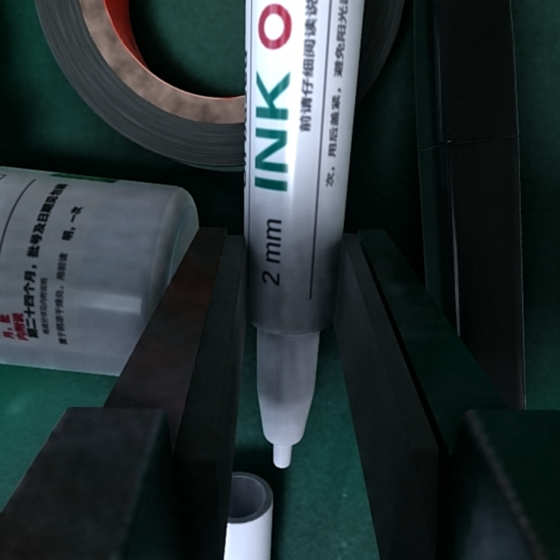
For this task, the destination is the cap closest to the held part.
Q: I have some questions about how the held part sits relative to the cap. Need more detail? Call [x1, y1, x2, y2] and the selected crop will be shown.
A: [100, 240, 420, 560]
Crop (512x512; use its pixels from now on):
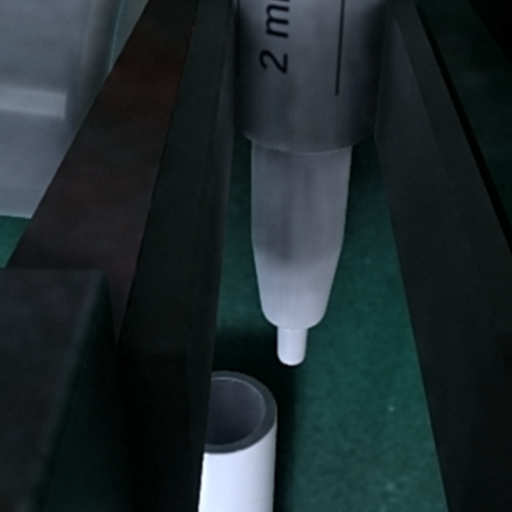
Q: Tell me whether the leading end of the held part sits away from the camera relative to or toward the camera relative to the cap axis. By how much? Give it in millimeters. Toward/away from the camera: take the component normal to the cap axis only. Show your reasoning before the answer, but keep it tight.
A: Leading end at (291, 361), cap at (220, 409)
Gap along the axis ≈ 12.7 mm
Pushed straight in, it lands at (287, 446)
Its miss has a component of 36.7 px toward the camera
Scale that way ≈ 6.1 px/mm
Offset = 36.7 / 6.1 = 6.0 mm
So: toward, 6.0 mm
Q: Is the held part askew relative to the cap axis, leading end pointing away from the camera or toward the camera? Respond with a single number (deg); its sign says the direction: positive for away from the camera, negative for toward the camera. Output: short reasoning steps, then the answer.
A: Leading end at (291, 361)
30 mm back along its center line: (302, 137)
If it were straight, that would be at (300, 127)
The difference has a component of 9.2 px toward the camera
At about 3.93 px/mm, that's 9.2 / 3.93 = 2.3 mm
Its tail end leans asin(2.3 / 30) = 4° that way, so its leading end points away from the camera
So: 4
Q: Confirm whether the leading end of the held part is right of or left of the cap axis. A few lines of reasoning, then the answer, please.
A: Leading end at (291, 361), cap at (220, 409)
Gap along the axis ≈ 12.7 mm
Pushed straight in, it lands at (287, 446)
Its miss has a component of 67.6 px right
Scale that way ≈ 7.89 px/mm
Offset = 67.6 / 7.89 = 8.6 mm
So: right
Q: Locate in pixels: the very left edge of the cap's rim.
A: (177, 409)
